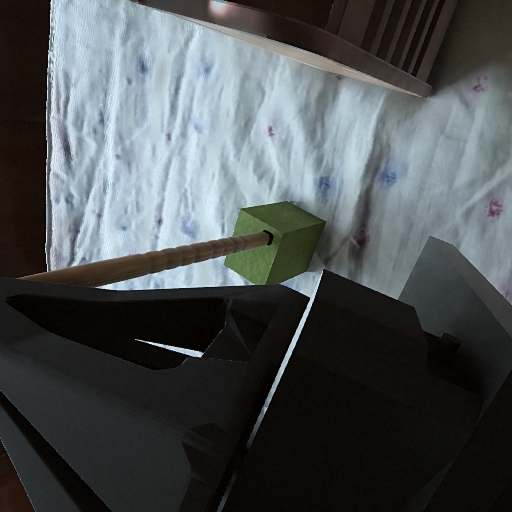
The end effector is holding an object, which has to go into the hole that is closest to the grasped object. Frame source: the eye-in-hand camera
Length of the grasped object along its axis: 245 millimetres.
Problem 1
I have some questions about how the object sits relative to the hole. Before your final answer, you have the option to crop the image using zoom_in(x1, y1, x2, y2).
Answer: zoom_in(210, 190, 310, 290)
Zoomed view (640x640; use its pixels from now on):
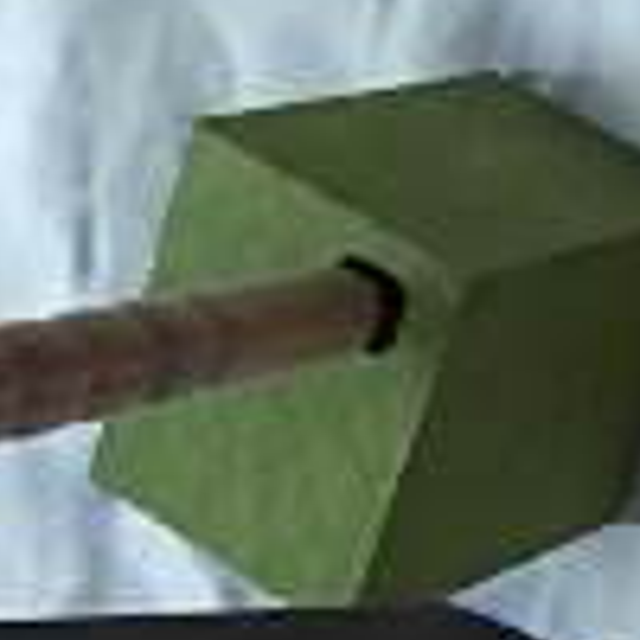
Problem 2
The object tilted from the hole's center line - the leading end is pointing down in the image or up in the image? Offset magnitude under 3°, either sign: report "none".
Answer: none
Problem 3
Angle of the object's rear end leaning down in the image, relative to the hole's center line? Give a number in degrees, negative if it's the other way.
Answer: -1
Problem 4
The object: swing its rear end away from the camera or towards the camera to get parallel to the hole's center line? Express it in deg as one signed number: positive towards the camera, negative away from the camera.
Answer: -8
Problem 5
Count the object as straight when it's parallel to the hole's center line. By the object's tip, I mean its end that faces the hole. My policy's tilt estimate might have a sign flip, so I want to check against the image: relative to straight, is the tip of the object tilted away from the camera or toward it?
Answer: The tip is tilted away from the camera.
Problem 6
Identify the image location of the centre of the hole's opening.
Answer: [364, 305]
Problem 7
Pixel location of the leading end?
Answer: [342, 310]
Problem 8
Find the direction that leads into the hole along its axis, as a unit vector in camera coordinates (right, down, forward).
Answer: [0.57, -0.19, 0.80]
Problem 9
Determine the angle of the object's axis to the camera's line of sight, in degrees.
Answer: 27°
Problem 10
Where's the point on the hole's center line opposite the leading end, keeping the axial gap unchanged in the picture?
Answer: [343, 311]
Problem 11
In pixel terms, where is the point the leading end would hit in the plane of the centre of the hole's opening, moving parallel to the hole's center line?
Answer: [363, 304]
